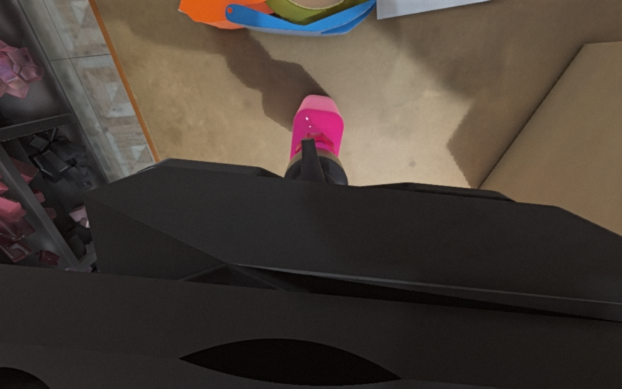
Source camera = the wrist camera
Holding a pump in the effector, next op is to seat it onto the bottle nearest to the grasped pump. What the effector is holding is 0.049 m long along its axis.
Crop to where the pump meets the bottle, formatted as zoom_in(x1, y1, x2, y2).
zoom_in(270, 120, 370, 220)
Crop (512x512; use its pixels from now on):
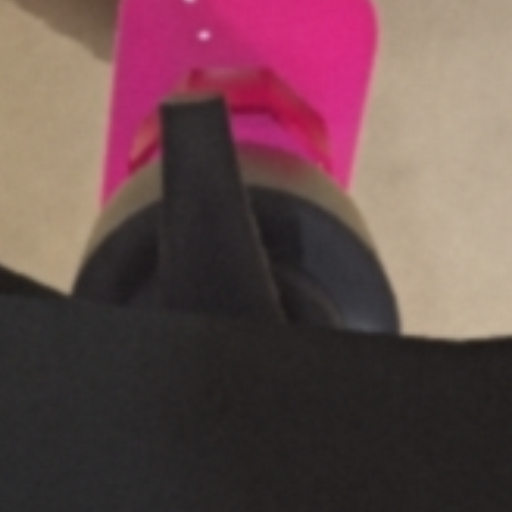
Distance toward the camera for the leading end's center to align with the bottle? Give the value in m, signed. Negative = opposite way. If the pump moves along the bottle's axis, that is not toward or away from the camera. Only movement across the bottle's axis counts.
0.0001
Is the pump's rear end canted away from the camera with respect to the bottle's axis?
no
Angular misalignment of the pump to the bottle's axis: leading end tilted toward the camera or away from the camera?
away
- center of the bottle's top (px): [231, 203]
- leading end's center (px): [229, 287]
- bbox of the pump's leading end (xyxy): [80, 139, 379, 423]
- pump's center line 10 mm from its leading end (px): [230, 315]
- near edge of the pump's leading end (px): [236, 139]
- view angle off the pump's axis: 18 degrees
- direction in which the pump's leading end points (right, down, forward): [0.00, -0.38, 0.93]
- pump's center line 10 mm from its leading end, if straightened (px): [228, 323]
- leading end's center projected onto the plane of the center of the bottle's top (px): [233, 203]
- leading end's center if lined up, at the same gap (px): [227, 287]
